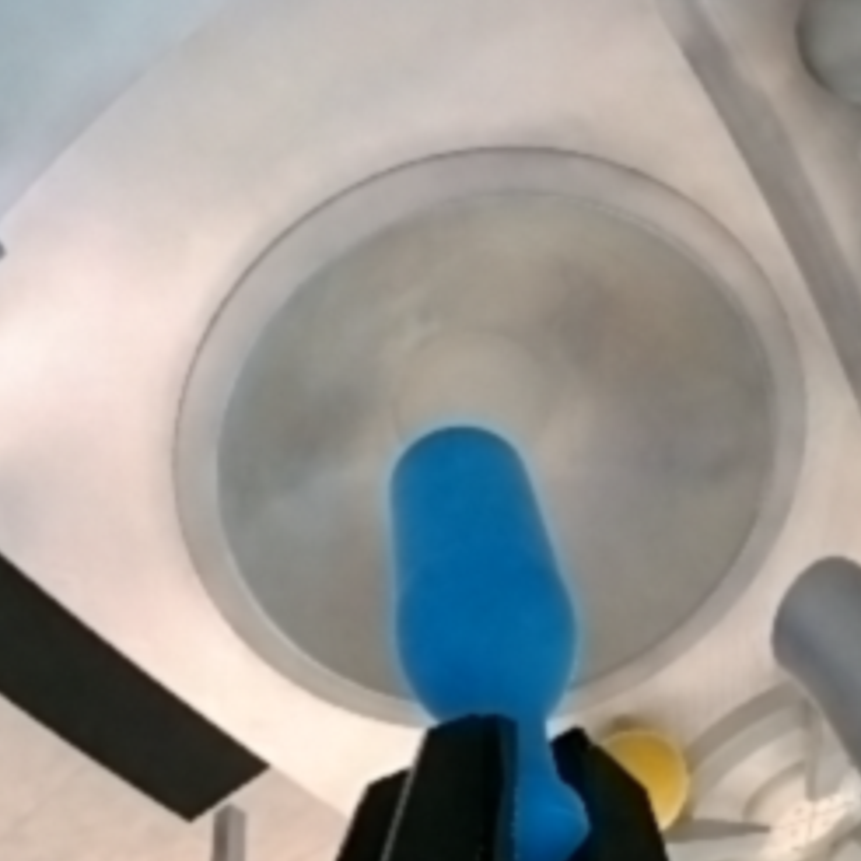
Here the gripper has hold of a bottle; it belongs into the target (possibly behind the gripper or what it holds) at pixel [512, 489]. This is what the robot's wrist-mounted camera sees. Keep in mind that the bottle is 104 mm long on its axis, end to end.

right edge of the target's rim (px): [773, 396]
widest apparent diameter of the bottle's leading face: 139 px
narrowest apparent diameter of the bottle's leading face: 123 px

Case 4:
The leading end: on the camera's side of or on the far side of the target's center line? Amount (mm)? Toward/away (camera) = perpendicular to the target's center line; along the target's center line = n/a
camera's side, 7.5 mm

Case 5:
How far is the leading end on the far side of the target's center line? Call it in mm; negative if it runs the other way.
-7.5
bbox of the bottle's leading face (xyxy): [389, 423, 528, 548]
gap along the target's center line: 3.8 mm
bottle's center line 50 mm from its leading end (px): [481, 610]

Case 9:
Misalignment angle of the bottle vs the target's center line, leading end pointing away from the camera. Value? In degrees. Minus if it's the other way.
2
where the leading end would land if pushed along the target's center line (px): [456, 481]
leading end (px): [459, 488]
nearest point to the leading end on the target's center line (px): [515, 496]

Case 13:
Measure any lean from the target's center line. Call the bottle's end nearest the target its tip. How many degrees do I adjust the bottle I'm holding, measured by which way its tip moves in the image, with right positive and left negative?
-3°

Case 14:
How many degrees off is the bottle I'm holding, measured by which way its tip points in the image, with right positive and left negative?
3°
